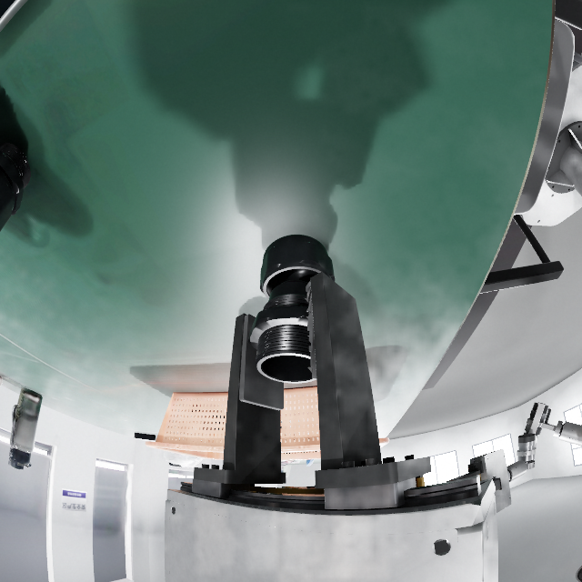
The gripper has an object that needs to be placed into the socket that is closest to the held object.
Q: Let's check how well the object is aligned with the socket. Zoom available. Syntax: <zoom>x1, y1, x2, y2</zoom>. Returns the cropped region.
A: <zoom>200, 240, 380, 420</zoom>
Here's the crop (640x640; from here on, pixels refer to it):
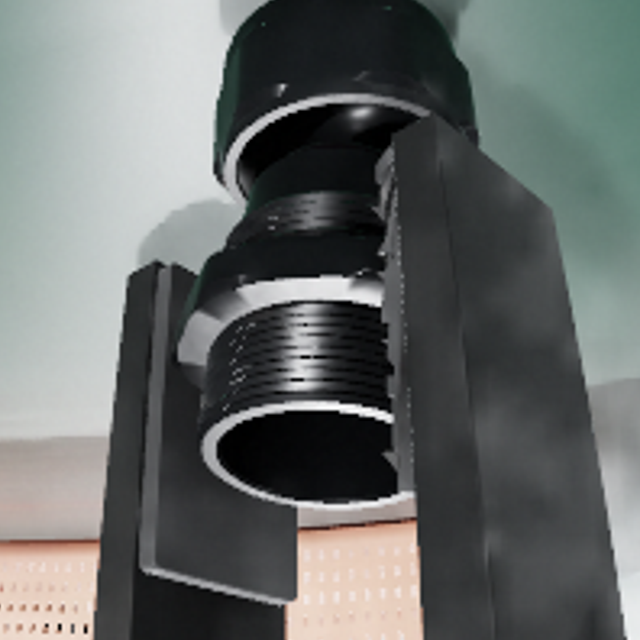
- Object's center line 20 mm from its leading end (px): (334, 295)
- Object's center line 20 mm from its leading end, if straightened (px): (347, 302)
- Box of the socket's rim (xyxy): [238, 104, 454, 232]
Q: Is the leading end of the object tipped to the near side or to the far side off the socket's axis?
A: Far side
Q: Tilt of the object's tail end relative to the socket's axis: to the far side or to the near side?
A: Near side
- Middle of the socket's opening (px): (346, 173)
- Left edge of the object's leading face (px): (267, 185)
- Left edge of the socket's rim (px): (238, 179)
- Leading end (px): (341, 186)
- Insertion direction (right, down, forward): [-0.03, -0.81, 0.58]
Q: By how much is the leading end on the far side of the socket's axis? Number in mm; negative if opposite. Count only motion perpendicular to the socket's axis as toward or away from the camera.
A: 0
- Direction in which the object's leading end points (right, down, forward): [0.06, -0.75, 0.66]
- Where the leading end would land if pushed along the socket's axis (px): (340, 173)
